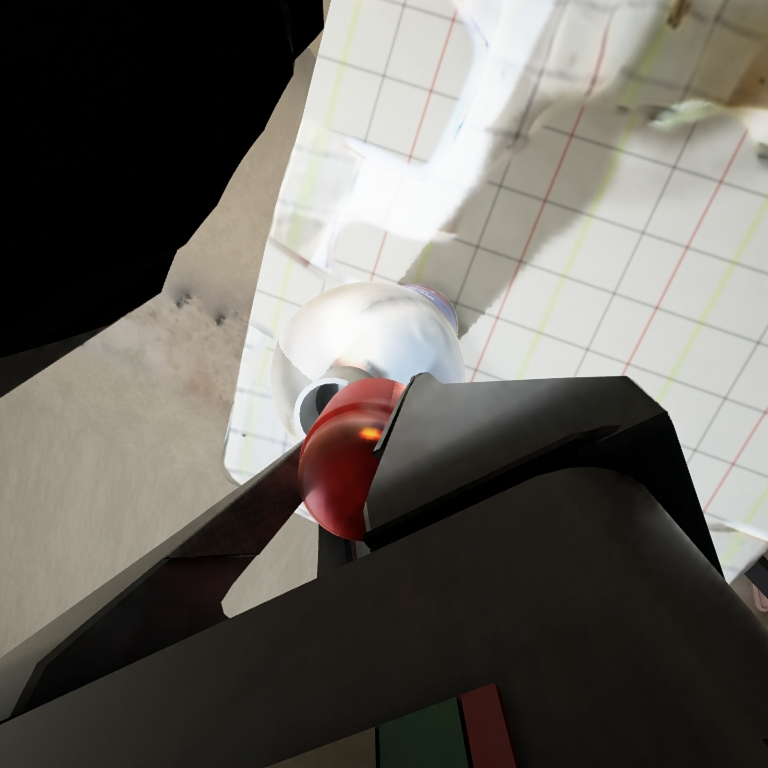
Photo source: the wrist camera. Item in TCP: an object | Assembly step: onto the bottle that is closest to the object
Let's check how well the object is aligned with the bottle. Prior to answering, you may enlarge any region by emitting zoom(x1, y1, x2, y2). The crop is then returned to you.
zoom(190, 280, 500, 590)
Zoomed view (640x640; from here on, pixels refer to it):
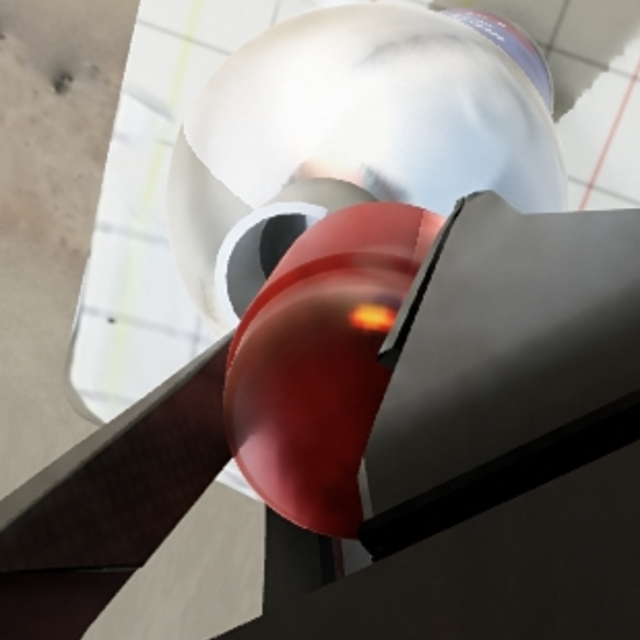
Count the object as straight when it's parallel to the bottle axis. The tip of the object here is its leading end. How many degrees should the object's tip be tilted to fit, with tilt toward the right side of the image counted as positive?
4.8°
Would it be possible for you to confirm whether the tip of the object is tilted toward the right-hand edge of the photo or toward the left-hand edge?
It is tilted toward the left-hand edge.
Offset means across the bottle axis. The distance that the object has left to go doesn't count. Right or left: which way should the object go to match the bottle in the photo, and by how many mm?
Left, 13.4 mm
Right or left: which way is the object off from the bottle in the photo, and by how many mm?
Right, 13.4 mm
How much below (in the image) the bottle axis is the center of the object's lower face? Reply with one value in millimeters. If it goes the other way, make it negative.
0.5
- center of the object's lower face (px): [388, 310]
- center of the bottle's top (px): [296, 284]
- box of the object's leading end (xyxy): [275, 198, 504, 414]
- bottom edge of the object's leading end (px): [388, 414]
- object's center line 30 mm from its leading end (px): [355, 428]
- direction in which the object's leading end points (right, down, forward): [0.09, -0.26, 0.96]
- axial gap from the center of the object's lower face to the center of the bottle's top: 6.3 mm
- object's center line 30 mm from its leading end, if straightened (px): [327, 420]
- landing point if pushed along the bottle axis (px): [397, 293]
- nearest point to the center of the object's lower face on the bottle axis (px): [282, 300]
